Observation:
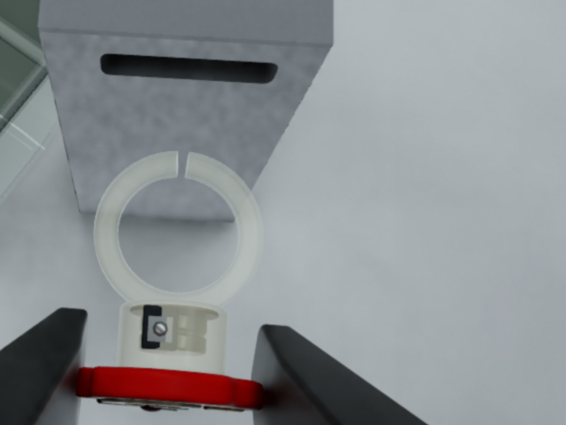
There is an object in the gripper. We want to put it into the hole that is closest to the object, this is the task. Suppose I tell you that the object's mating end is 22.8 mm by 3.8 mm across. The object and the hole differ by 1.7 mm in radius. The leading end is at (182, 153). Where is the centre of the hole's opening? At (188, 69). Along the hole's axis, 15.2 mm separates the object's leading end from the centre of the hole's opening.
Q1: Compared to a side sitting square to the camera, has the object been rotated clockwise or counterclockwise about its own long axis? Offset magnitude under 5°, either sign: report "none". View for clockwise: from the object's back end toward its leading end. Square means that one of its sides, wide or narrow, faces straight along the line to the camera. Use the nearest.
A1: none
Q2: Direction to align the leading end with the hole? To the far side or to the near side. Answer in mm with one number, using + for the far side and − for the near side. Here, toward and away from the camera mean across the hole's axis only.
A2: 5.4
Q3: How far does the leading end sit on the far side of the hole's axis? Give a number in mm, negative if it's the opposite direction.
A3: -5.4
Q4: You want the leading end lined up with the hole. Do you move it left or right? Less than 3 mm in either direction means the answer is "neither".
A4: neither
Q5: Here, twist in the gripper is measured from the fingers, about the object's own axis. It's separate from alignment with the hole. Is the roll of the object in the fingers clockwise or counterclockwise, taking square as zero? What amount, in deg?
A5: Counterclockwise, 1°
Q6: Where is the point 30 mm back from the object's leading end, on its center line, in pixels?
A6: (170, 373)
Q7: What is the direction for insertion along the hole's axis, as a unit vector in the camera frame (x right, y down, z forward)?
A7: [0.06, -0.97, 0.23]
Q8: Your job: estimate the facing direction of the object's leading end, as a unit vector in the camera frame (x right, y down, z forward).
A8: [0.07, -0.97, 0.23]
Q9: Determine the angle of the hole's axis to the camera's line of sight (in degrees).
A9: 65°
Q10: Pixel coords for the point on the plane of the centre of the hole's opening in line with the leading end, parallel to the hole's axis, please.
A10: (187, 52)
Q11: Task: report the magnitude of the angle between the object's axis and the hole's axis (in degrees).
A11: 0°
